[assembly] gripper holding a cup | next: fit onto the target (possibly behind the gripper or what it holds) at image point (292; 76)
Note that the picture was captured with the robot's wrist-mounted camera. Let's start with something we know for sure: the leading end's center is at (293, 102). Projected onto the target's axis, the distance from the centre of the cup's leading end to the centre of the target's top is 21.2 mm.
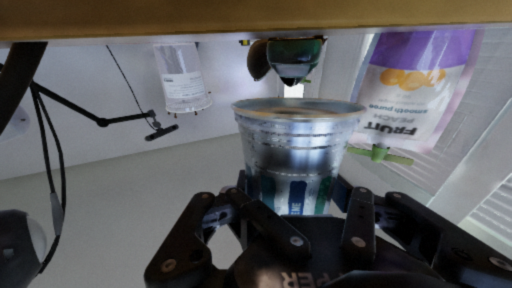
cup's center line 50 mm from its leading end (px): (289, 161)
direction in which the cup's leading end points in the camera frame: [0.00, -0.93, -0.36]
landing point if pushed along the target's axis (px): (296, 73)

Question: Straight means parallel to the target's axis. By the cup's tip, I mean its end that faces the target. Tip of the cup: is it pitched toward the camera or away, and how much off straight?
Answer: Away, 11°

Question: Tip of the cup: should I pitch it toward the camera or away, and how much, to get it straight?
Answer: Toward, 11°

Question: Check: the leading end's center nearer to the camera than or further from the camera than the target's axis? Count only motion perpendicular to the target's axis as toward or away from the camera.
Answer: further
